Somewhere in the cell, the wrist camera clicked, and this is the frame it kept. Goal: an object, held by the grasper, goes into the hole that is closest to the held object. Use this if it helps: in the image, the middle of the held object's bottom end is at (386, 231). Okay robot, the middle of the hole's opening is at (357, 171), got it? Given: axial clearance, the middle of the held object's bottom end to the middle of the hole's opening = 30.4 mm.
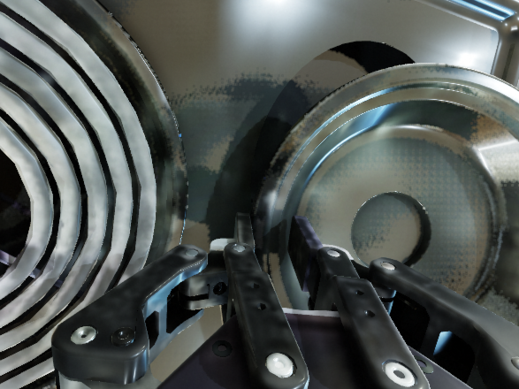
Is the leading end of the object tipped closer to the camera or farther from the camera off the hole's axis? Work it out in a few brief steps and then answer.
If it were straight, the object would be seen about 55° from end-on
It's seen about 33° from end-on
Its rear end leans 55 - 33 = 22° closer to the camera, so its leading end points farther from the camera
Answer: Farther

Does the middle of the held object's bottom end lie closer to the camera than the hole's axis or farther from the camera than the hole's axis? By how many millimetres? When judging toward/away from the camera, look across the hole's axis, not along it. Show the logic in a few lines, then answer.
Leading end at (386, 231), hole at (357, 171)
Gap along the axis ≈ 30.4 mm
Pushed straight in, it lands at (350, 215)
Its miss has a component of 9.1 px farther from the camera
Scale that way ≈ 1.03 px/mm
Offset = 9.1 / 1.03 = 8.8 mm
Answer: 8.8 mm farther

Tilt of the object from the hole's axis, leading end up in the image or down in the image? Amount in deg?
1° down

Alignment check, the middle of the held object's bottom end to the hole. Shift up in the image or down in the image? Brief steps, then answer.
Leading end at (386, 231), hole at (357, 171)
Gap along the axis ≈ 30.4 mm
Pushed straight in, it lands at (350, 215)
Its miss has a component of 43.9 px down in the image
Scale that way ≈ 1.42 px/mm
Offset = 43.9 / 1.42 = 30.9 mm
Answer: Up
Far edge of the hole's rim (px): (428, 199)
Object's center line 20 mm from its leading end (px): (406, 240)
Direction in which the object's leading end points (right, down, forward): [-0.03, -0.10, 0.99]
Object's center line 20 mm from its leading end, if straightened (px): (416, 243)
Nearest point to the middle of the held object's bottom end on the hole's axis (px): (395, 181)
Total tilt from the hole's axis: 22°
